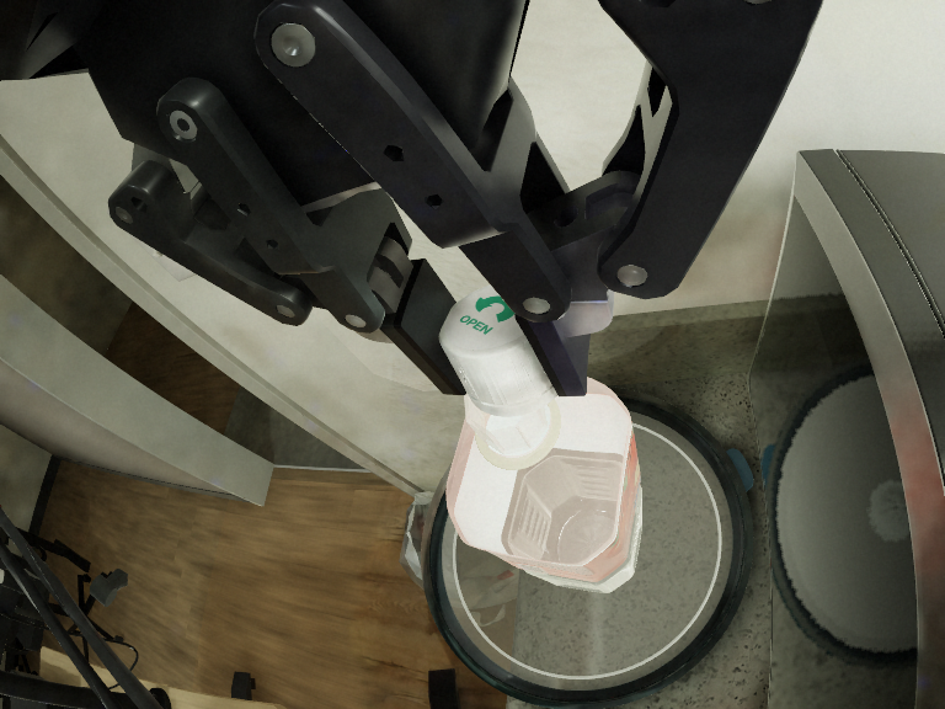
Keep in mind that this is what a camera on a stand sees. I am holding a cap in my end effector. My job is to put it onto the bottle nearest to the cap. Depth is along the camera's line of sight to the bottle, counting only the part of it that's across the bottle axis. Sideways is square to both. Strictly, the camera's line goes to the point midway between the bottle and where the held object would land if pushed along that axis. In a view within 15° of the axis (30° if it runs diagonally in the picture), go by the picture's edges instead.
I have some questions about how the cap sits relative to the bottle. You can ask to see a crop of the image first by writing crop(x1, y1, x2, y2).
crop(430, 250, 660, 480)
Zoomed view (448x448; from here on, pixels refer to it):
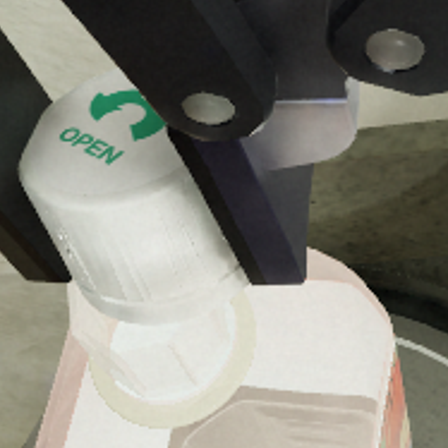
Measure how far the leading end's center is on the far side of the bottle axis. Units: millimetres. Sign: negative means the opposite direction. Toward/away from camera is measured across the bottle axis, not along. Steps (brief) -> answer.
Leading end at (175, 242), bottle at (135, 291)
Gap along the axis ≈ 15.0 mm
Pushed straight on, it lands at (199, 288)
Its miss has a component of 30.1 px closer to the camera
Scale that way ≈ 5.19 px/mm
Offset = 30.1 / 5.19 = 5.8 mm
Answer: -5.8
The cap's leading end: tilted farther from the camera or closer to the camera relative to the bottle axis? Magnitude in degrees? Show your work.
If it were straight, the cap would be seen about 34° from end-on
It's seen about 46° from end-on
Its back end leans 46 - 34 = 12° farther from the camera, so its leading end points closer to the camera
Answer: closer, 12 deg
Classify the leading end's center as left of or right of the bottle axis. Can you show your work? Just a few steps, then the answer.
Leading end at (175, 242), bottle at (135, 291)
Gap along the axis ≈ 15.0 mm
Pushed straight on, it lands at (199, 288)
Its miss has a component of 56.8 px right
Scale that way ≈ 6.1 px/mm
Offset = 56.8 / 6.1 = 9.3 mm
Answer: right
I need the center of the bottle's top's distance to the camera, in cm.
14.6 cm
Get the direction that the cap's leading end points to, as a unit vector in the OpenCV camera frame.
[0.34, 0.70, 0.63]
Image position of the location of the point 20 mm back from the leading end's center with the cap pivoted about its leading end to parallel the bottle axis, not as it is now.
(136, 166)
